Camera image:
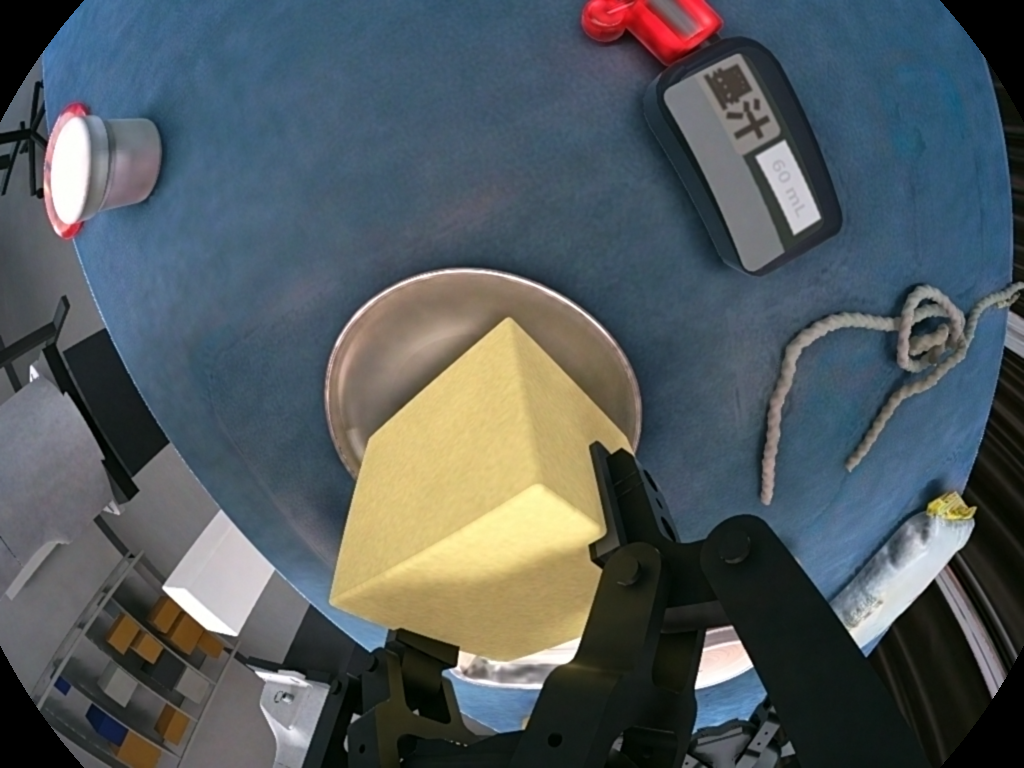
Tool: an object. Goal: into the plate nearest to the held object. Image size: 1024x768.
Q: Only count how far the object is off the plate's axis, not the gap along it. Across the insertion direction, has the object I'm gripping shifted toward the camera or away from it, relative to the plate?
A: It has shifted toward the camera.
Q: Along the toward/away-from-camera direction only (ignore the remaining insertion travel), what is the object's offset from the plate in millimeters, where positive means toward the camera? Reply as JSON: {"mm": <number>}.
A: {"mm": 11.2}
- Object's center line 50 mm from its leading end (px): (511, 556)
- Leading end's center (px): (500, 439)
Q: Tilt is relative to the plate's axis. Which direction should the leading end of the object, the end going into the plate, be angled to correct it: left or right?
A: right
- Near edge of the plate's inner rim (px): (509, 279)
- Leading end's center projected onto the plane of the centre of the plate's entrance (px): (503, 422)
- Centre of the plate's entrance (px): (473, 439)
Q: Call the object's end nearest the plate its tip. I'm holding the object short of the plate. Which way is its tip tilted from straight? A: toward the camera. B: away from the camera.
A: A
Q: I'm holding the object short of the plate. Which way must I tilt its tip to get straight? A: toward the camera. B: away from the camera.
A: B
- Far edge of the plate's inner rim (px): (451, 539)
